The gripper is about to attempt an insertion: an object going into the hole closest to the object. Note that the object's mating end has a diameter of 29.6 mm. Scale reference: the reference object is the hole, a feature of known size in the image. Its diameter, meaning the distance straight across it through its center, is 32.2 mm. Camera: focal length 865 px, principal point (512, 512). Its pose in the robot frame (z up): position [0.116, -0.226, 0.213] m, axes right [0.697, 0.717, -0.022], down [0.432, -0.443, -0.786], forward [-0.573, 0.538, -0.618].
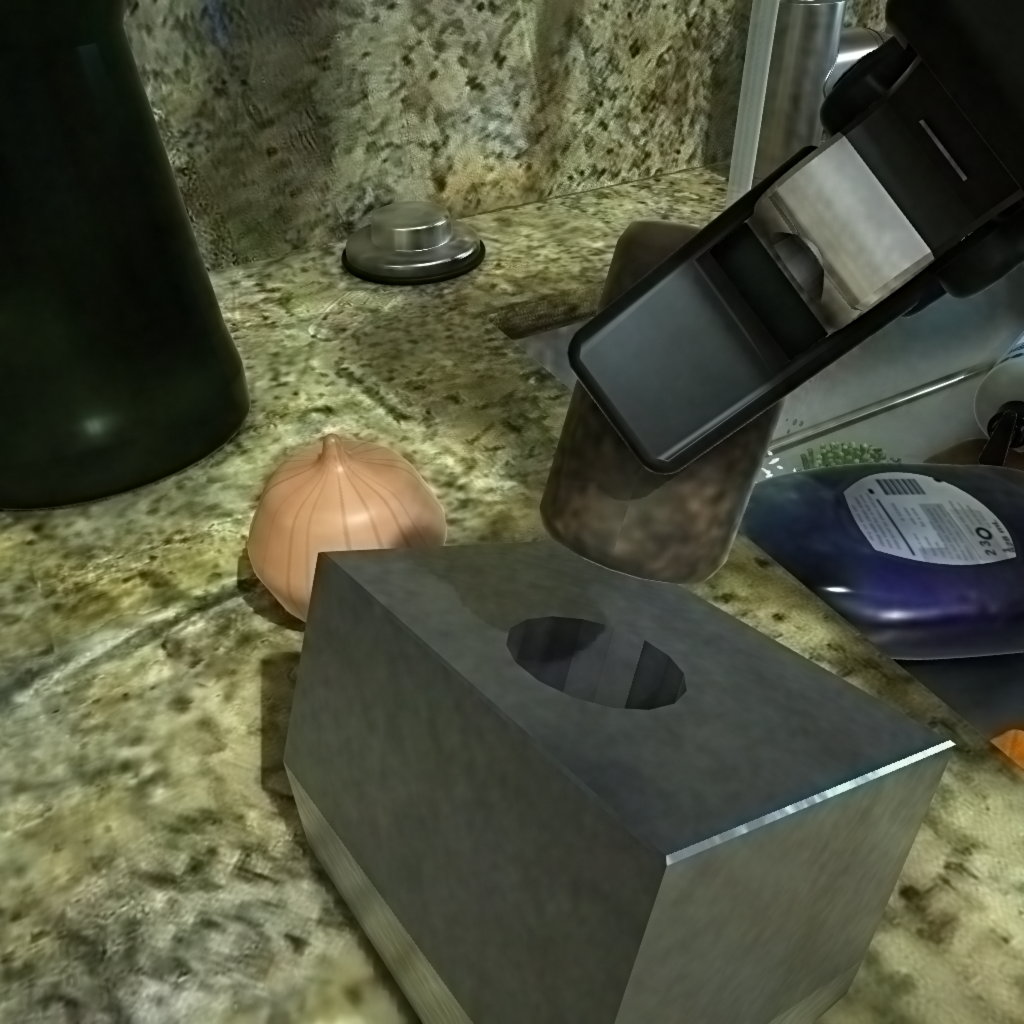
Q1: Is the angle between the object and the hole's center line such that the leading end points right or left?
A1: Left
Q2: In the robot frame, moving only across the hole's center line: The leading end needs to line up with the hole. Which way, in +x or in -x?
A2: -x
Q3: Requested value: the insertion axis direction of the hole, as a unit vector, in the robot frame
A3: [0.09, -0.42, -0.90]
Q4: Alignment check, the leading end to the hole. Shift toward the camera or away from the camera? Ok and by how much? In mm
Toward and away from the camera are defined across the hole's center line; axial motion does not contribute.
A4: Away, 11 mm
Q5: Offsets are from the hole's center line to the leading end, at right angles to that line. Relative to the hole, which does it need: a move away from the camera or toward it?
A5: away
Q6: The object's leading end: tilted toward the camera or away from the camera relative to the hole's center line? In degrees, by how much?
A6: Toward, 2 degrees
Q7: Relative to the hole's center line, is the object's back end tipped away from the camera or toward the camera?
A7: Away
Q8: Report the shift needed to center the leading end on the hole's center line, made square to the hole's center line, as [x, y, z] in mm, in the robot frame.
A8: [-5.4, 8.6, -4.4]
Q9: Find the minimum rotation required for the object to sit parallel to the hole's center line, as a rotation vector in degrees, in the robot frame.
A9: [2, -1, 1]
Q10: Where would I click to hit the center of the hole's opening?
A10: (596, 658)
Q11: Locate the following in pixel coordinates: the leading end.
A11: (624, 553)
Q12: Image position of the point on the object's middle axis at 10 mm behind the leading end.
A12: (644, 492)
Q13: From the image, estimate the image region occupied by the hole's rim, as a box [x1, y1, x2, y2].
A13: [506, 616, 686, 709]
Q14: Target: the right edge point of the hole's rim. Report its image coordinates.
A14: (688, 686)
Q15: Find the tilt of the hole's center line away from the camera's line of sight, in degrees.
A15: 65 degrees
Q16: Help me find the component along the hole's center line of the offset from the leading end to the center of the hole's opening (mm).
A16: 24 mm
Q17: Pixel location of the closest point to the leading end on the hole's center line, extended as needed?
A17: (631, 534)
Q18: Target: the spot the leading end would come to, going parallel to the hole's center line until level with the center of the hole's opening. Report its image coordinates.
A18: (587, 685)
